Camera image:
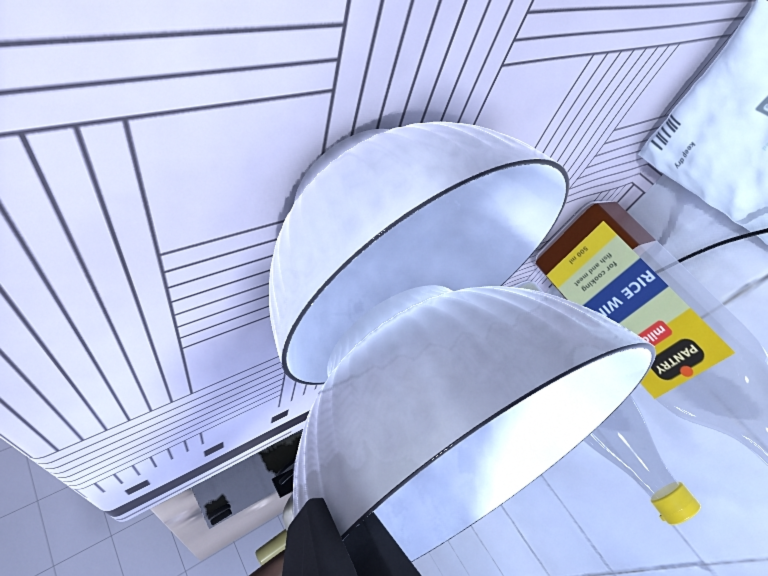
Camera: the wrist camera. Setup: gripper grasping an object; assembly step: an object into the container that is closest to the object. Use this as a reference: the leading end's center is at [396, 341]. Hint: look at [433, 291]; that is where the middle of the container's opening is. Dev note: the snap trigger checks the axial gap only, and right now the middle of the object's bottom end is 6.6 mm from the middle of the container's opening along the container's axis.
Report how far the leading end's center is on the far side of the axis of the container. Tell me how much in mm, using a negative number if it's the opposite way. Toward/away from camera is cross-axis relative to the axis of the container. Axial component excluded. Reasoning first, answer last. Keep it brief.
Leading end at [396, 341], container at [433, 291]
Gap along the axis ≈ 6.6 mm
Pushed straight in, it lands at [386, 327]
Its miss has a component of 3.1 px farther from the camera
Scale that way ≈ 0.88 px/mm
Offset = 3.1 / 0.88 = 3.5 mm
Answer: 3.5

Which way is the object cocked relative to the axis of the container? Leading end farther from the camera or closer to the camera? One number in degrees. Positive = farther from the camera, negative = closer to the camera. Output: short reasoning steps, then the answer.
If it were straight, the object would be seen about 74° from end-on
It's seen about 62° from end-on
Its tail end leans 74 - 62 = 12° closer to the camera, so its leading end points farther from the camera
Answer: 12
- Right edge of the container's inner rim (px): [564, 199]
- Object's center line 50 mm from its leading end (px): [480, 465]
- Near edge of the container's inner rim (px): [401, 221]
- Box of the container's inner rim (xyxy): [286, 164, 564, 382]
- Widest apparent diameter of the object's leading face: 154 px
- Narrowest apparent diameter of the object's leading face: 73 px
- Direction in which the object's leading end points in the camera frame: [-0.49, -0.67, 0.56]
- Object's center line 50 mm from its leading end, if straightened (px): [480, 469]
